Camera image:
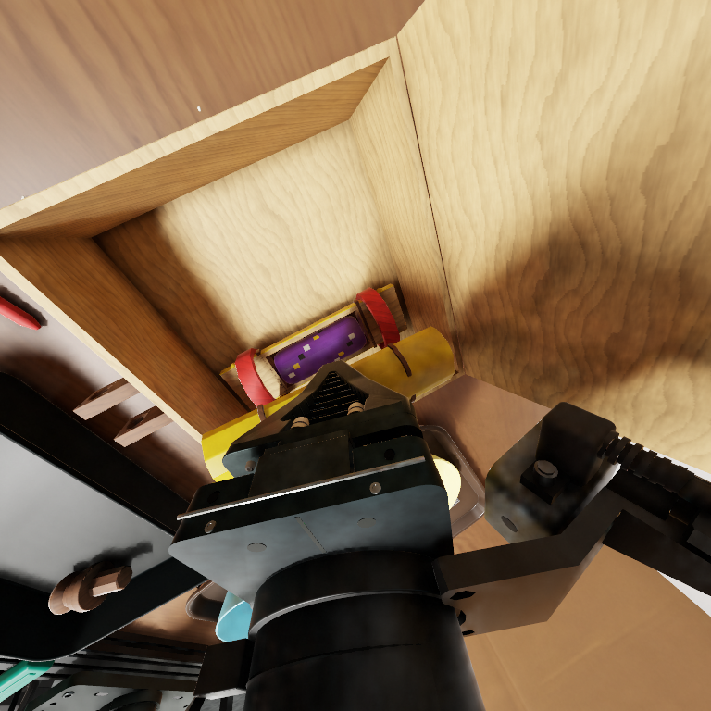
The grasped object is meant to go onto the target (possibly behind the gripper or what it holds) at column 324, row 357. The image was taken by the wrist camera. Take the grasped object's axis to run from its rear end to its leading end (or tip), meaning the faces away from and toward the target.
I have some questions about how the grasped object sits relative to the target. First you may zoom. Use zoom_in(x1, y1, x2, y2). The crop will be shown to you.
zoom_in(190, 210, 570, 590)
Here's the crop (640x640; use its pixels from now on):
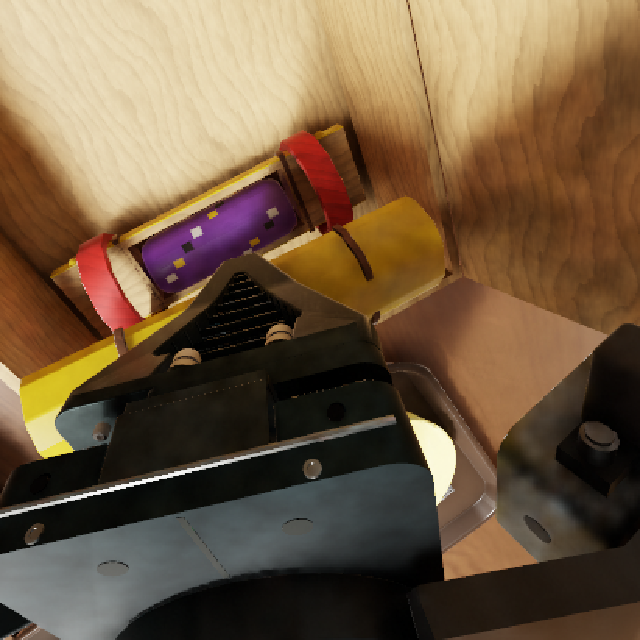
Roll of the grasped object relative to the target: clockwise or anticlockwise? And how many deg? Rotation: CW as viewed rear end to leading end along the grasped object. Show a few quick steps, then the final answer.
Across its leading end, its midline runs from (56, 417) to (410, 239)
Matched to the target, that would run from (71, 432) to (407, 221)
So it's rolled about 7° clockwise
Answer: Clockwise, 7 degrees
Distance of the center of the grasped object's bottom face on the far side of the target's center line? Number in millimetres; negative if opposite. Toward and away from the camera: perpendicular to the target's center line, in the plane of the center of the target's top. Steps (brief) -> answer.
Leading end at (251, 319), target at (226, 248)
Gap along the axis ≈ 40.1 mm
Pushed straight on, it lands at (231, 270)
Its miss has a component of 22.2 px further from the camera
Scale that way ≈ 1.9 px/mm
Offset = 22.2 / 1.9 = 11.7 mm
Answer: 11.7
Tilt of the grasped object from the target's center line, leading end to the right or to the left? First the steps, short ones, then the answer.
Leading end at (251, 319)
10 mm back along its center line: (260, 334)
If it were straight, that would be at (257, 335)
The difference has a component of 2.8 px to the right
At about 2.77 px/mm, that's 2.8 / 2.77 = 1.0 mm
Its rear end leans asin(1.0 / 10) = 6° that way, so its leading end points to the left
Answer: Left
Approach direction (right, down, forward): [-0.29, -0.42, 0.86]
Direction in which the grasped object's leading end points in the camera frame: [-0.39, -0.40, 0.83]
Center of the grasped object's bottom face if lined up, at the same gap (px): (246, 294)
